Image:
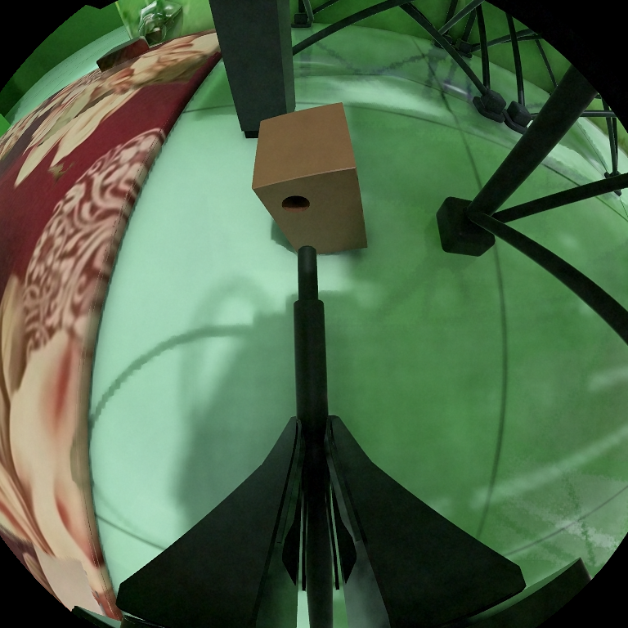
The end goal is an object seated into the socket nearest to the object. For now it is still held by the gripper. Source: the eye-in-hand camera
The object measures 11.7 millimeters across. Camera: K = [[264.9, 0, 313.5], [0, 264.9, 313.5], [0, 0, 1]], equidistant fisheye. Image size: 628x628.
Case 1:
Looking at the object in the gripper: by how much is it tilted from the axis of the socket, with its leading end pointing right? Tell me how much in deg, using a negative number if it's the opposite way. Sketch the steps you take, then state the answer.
Leading end at (306, 249)
50 mm back along its center line: (310, 375)
If it were straight, that would be at (311, 375)
The difference has a component of 0.8 px left
At about 2.76 px/mm, that's 0.8 / 2.76 = 0.3 mm
Its back end leans asin(0.3 / 50) = 0° that way
Final answer: 0
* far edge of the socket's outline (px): (296, 212)
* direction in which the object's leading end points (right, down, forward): [-0.04, -0.97, 0.22]
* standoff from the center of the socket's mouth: 24.9 mm
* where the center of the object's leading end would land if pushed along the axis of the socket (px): (305, 201)
